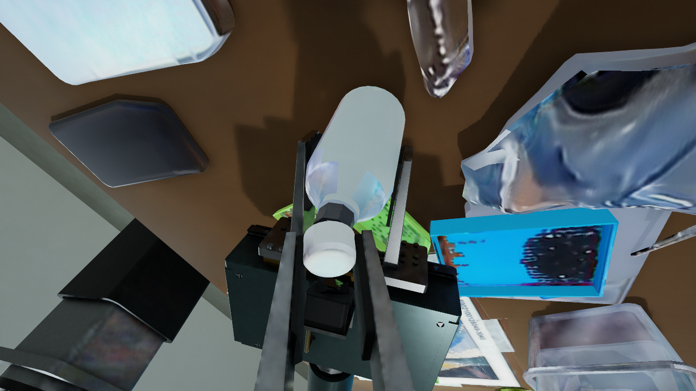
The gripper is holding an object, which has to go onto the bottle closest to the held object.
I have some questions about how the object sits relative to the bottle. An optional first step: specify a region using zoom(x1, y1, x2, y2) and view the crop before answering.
zoom(280, 190, 380, 290)
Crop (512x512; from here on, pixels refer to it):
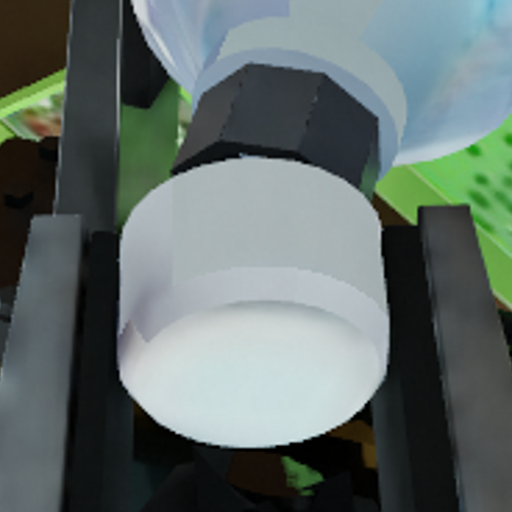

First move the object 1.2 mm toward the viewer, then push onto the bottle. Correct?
Not yet. Tilt the object's tail end 17° to the left and 6° away from the viewer, pivoting on its leading end. Then make that move, and slide it straight on.
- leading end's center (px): (252, 248)
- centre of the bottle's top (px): (264, 209)
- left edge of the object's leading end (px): (121, 232)
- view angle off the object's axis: 50°
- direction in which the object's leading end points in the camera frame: [-0.08, -0.67, 0.74]
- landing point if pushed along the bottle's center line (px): (263, 218)
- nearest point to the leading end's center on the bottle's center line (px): (253, 239)
